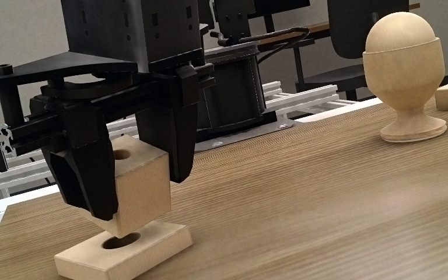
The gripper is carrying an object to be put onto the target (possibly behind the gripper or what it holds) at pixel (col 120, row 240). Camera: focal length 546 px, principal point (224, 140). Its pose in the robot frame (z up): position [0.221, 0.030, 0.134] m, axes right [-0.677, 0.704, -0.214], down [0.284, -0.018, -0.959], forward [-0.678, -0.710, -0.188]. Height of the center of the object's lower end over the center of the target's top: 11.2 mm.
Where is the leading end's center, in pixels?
(125, 211)

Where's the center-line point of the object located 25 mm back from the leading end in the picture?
(121, 163)

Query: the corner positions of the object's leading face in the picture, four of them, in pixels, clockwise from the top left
(78, 214), (131, 187), (172, 209), (119, 239)

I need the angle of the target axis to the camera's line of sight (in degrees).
72°

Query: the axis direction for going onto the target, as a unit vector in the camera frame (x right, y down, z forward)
[0.21, 0.96, 0.19]

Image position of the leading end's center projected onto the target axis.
(114, 217)

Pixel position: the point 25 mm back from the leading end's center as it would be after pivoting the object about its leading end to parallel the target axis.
(112, 159)

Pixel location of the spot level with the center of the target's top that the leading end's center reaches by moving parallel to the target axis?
(131, 234)

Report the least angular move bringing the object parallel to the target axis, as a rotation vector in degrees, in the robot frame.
[19, -2, 0]

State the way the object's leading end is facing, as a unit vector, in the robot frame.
[-0.04, -0.32, -0.95]

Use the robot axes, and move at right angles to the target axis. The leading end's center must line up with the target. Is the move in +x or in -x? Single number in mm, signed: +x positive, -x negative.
6.5

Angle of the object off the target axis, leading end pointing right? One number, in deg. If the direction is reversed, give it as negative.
-8

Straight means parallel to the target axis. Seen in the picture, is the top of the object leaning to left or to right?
right

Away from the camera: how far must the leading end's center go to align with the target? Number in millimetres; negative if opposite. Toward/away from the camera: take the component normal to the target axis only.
-3.5

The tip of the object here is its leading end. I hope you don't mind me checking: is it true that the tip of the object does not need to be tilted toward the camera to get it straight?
No

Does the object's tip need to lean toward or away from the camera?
It needs to lean toward the camera.

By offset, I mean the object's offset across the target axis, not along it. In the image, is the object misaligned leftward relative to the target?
No

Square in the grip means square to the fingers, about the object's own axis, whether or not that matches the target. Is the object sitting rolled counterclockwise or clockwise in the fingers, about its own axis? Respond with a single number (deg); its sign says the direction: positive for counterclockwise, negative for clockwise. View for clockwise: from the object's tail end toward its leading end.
0
